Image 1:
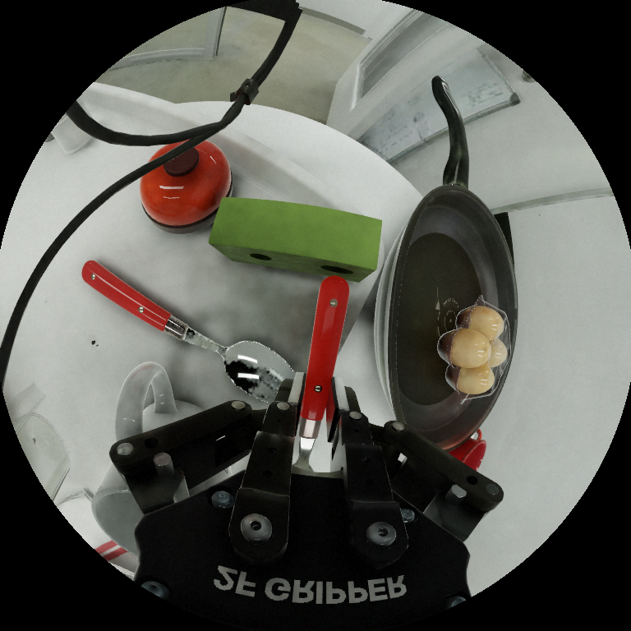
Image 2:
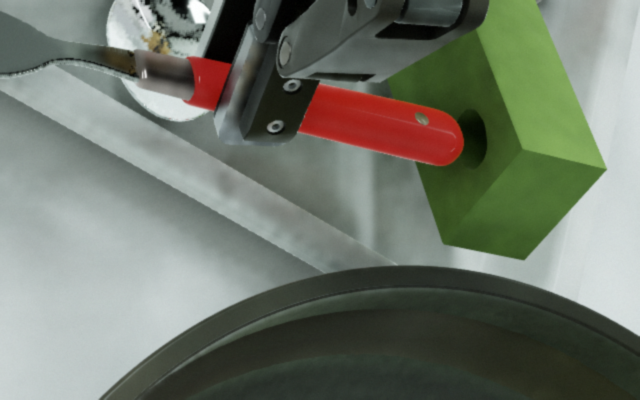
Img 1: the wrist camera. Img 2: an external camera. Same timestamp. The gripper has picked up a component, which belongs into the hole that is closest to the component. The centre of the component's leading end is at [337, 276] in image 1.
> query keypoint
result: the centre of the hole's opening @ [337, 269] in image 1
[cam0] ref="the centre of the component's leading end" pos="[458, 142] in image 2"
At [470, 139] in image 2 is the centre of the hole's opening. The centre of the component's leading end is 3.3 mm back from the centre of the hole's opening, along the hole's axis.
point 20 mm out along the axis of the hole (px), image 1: [331, 303]
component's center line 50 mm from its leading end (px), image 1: [322, 360]
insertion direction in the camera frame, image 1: [0.18, -0.98, 0.02]
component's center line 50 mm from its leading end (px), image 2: [308, 107]
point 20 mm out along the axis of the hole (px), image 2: [412, 125]
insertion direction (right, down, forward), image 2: [0.84, 0.17, 0.51]
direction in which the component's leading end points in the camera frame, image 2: [0.84, 0.17, 0.51]
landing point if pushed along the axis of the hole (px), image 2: [468, 144]
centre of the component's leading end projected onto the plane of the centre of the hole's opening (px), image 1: [337, 270]
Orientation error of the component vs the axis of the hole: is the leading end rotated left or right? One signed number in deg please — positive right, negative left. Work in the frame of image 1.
0
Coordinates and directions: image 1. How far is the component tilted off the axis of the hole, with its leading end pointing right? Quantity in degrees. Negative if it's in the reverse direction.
0
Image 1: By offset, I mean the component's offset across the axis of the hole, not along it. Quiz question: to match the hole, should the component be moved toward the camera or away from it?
Toward it
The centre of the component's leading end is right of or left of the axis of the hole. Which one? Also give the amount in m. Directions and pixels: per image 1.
right, 0.0006 m
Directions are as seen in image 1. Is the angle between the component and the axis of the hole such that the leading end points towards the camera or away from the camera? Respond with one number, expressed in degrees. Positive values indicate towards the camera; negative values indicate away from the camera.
0
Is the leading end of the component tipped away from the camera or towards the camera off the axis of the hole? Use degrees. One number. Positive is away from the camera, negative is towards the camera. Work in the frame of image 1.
0
